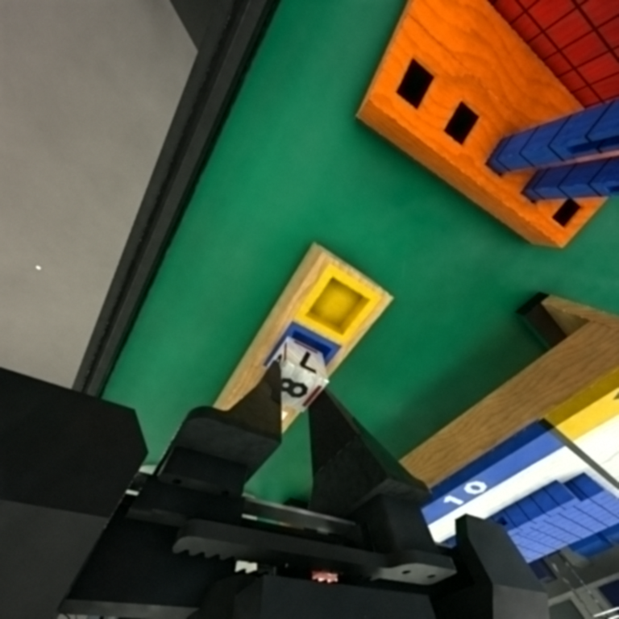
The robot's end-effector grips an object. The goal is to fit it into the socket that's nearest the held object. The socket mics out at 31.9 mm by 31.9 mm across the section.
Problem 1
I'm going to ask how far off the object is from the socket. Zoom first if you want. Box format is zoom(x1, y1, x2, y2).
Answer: zoom(220, 290, 360, 430)
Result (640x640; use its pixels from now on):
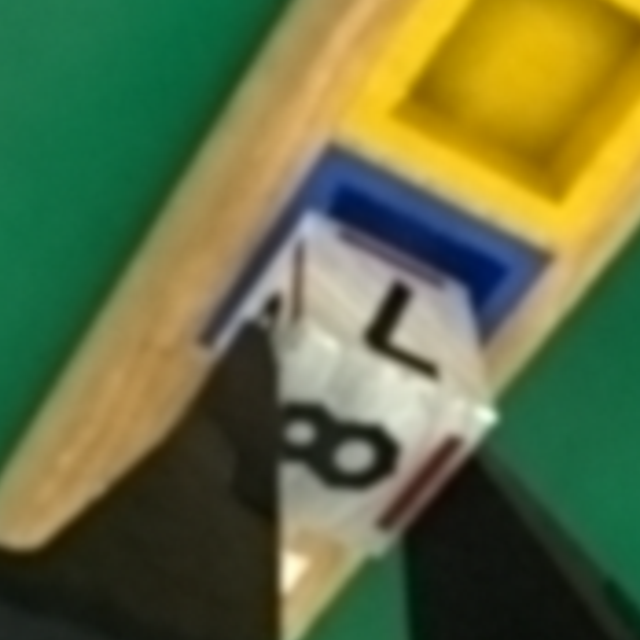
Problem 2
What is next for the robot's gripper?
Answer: Move the object 6 mm right and 2 mm towards the camera. Then slide it straight in.
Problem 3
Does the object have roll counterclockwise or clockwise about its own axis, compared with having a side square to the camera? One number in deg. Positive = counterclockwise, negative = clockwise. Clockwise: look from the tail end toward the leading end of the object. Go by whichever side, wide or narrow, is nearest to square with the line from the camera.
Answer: -33
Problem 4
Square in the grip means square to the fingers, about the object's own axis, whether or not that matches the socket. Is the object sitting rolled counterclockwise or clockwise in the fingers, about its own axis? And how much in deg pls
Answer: 0 deg
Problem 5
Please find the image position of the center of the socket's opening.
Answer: (375, 299)
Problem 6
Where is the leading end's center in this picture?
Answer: (341, 315)
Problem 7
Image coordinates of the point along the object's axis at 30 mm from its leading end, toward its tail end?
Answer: (345, 452)
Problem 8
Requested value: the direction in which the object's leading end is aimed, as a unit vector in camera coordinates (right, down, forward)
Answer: [-0.08, -0.40, 0.91]
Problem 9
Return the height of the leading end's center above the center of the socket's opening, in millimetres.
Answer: 1 mm
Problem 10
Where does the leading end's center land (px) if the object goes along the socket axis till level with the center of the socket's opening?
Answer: (341, 312)
